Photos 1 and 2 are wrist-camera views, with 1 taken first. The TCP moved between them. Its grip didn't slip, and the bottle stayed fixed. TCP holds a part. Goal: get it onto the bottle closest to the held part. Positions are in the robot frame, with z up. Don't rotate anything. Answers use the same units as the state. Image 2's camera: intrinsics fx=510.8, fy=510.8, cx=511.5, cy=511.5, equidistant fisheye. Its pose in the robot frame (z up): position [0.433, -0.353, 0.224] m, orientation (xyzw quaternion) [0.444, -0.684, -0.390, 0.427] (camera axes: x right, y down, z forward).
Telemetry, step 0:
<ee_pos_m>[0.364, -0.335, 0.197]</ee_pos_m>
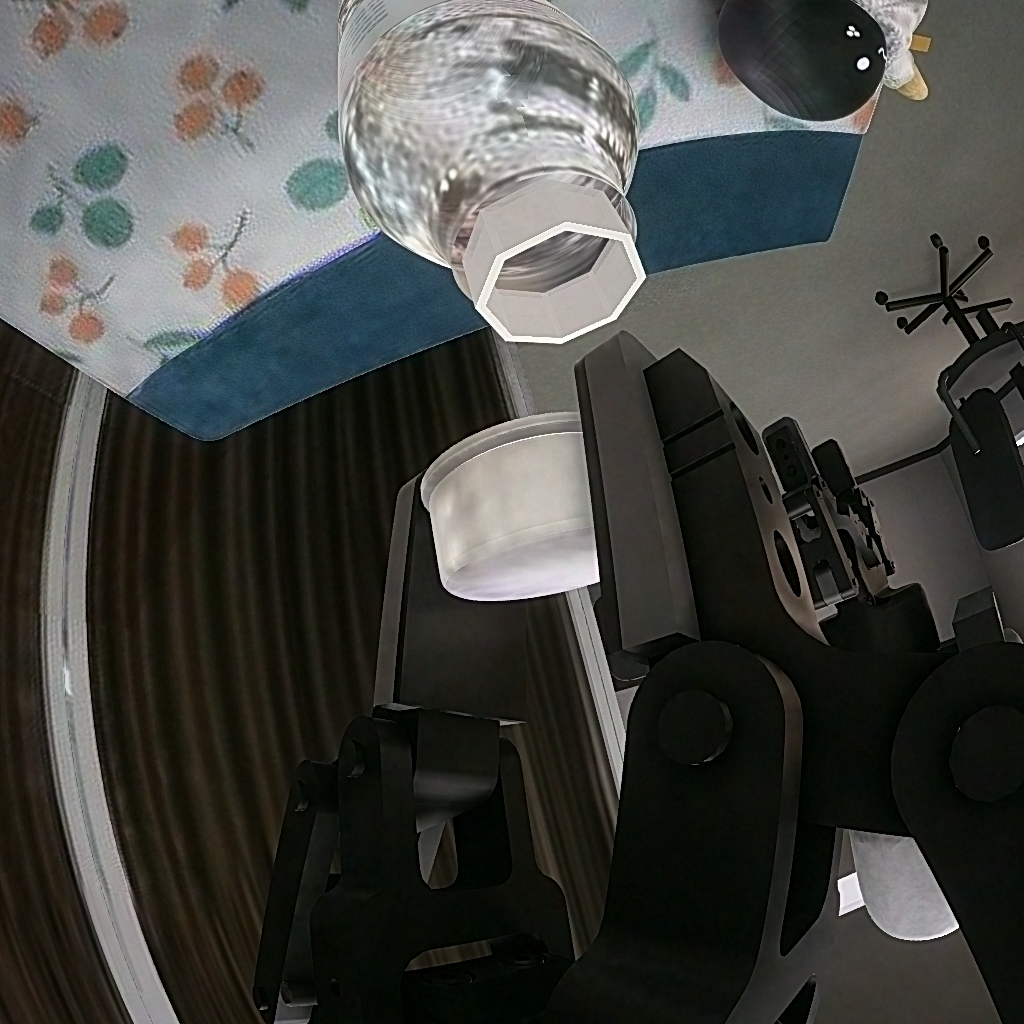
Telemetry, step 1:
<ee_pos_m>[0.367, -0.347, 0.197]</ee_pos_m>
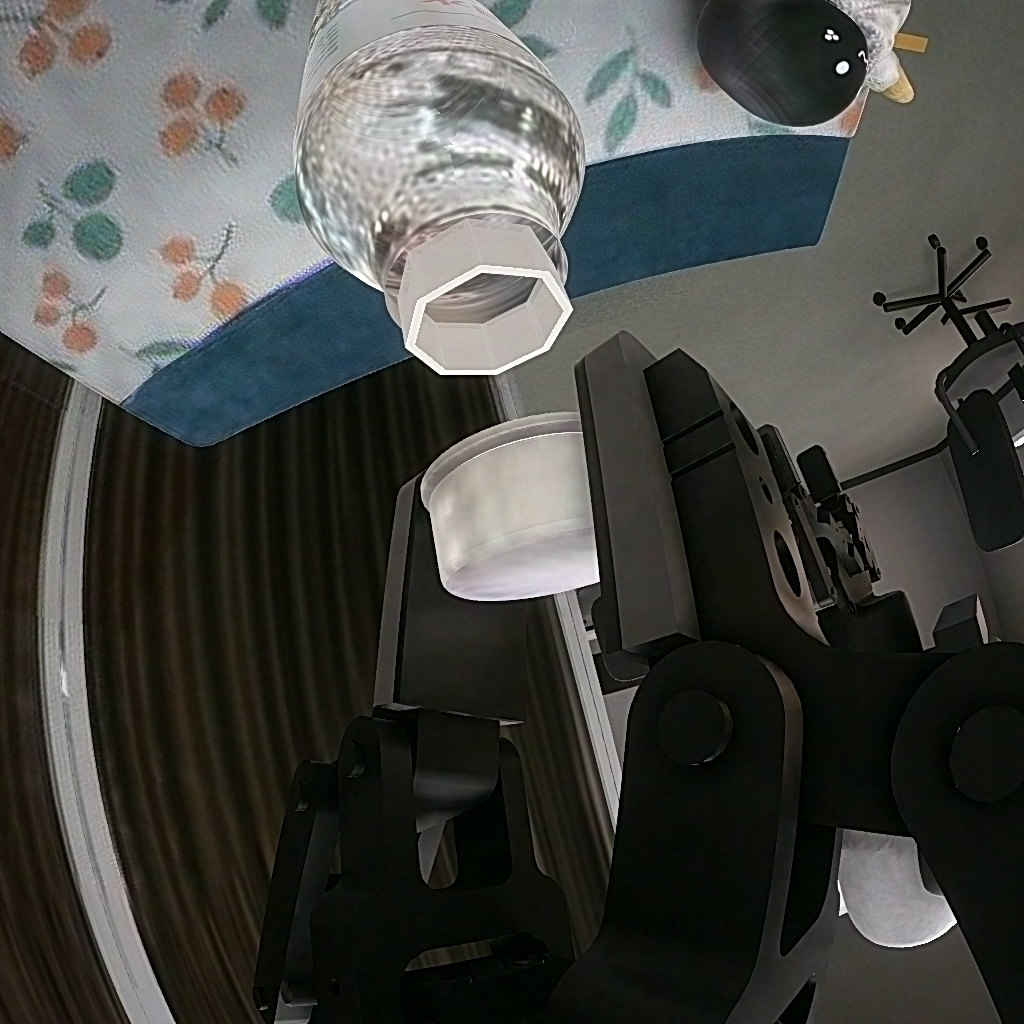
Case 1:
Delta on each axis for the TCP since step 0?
[0.003, -0.012, 0.000]
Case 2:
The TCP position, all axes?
[0.367, -0.347, 0.197]
